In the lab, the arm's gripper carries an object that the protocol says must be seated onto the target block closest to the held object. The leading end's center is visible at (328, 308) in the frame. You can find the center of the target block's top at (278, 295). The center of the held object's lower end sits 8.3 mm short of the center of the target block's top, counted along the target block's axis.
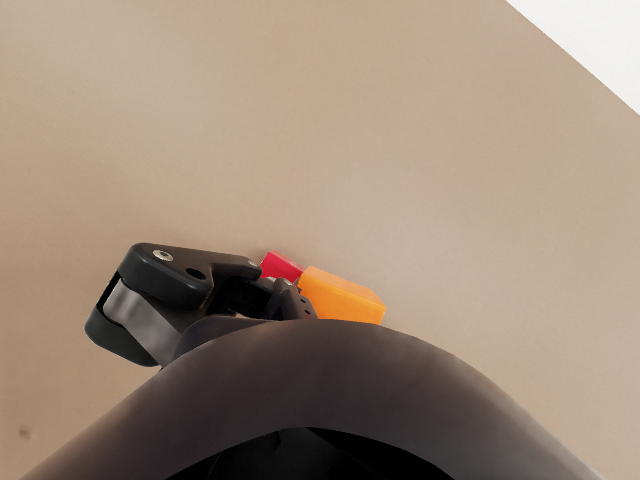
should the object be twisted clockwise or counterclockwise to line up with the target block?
clockwise
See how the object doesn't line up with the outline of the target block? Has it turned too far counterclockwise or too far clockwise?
counterclockwise
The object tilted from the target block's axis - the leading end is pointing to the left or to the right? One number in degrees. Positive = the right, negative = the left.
+8.9
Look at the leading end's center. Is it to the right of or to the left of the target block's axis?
Right
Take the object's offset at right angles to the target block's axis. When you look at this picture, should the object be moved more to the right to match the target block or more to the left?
left
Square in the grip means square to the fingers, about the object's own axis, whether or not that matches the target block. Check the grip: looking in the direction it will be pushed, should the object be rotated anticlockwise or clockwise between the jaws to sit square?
It should be rotated clockwise between the jaws.
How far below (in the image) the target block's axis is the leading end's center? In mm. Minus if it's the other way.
+9.0
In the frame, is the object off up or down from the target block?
down
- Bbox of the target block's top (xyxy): [233, 250, 323, 339]
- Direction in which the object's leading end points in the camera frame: [0.05, 0.01, 1.00]
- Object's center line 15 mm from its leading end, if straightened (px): (331, 314)
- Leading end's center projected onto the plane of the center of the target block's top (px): (327, 305)
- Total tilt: 8.9°
